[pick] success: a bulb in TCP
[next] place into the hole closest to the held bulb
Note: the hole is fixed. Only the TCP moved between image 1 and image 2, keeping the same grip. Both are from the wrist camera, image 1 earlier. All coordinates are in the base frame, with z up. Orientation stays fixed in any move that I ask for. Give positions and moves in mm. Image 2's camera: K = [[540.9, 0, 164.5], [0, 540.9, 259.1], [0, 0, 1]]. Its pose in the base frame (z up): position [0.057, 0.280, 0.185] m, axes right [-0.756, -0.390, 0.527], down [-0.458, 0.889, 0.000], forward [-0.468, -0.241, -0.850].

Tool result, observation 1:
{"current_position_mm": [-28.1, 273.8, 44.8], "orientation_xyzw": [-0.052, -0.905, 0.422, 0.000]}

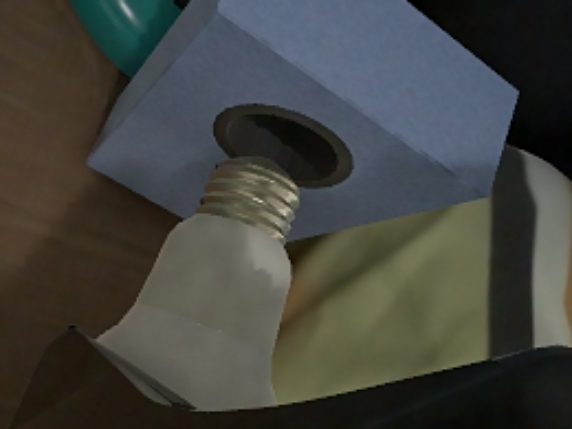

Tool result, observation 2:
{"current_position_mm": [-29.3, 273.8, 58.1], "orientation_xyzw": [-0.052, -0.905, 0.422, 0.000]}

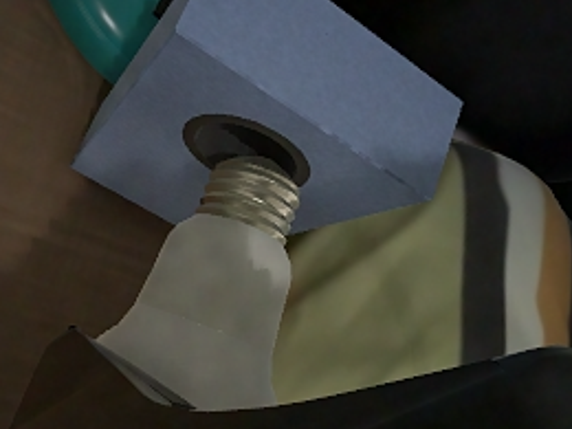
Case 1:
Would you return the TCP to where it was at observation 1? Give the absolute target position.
[-28.1, 273.8, 44.8]

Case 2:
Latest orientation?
[-0.052, -0.905, 0.422, 0.000]
